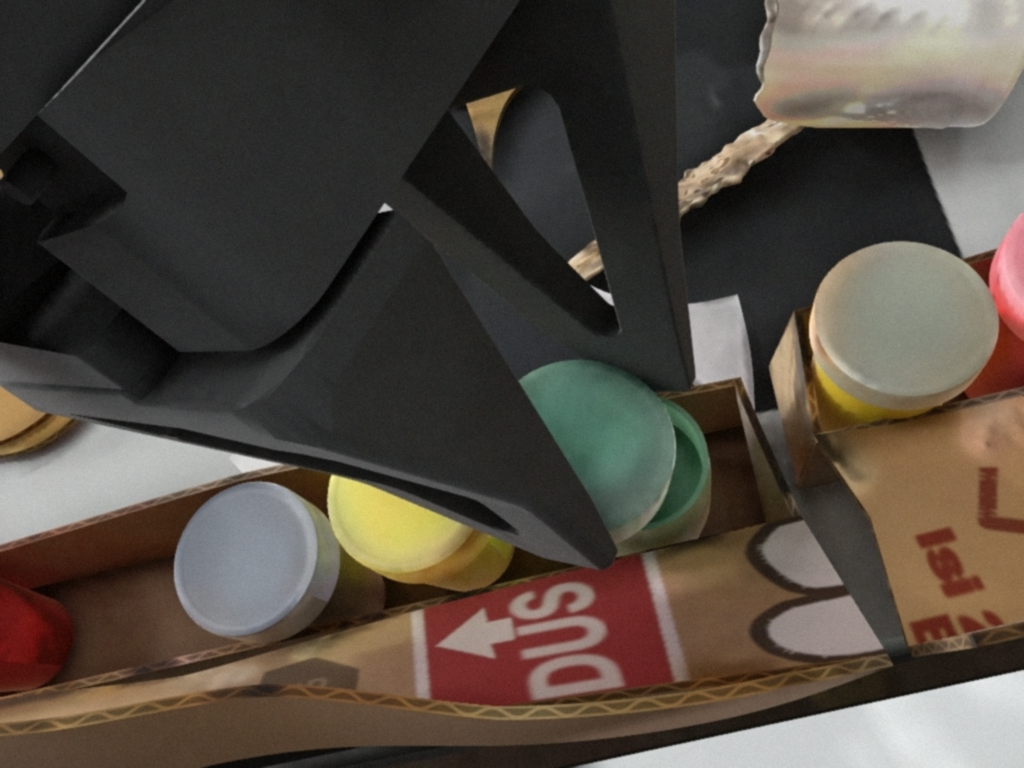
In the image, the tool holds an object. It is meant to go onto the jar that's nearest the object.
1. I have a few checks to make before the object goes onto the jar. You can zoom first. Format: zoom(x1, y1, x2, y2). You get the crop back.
zoom(350, 260, 780, 690)
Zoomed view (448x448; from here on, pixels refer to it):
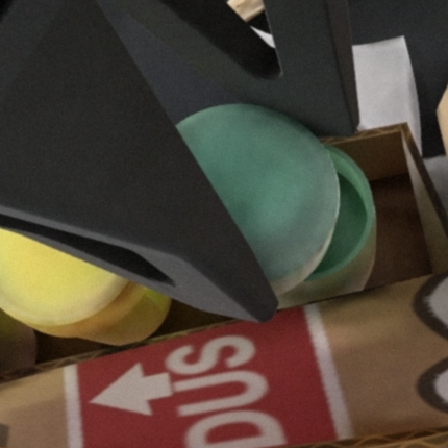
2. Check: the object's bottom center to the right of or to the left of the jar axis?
left
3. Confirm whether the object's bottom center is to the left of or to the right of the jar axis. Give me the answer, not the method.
left
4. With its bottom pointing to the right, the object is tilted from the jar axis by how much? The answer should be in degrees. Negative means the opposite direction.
-9
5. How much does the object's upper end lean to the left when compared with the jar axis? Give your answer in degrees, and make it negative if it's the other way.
-9
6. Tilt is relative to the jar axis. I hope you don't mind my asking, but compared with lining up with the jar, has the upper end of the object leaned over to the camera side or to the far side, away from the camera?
Far side
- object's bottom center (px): [238, 211]
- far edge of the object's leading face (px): [212, 130]
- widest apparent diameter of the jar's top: 150 px
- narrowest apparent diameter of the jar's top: 142 px
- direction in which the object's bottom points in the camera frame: [0.06, 0.45, 0.89]
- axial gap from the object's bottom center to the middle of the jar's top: 8.5 mm
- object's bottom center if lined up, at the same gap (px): [294, 193]
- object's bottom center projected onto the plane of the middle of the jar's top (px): [245, 225]
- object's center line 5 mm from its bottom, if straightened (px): [235, 202]
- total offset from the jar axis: 9.3 mm
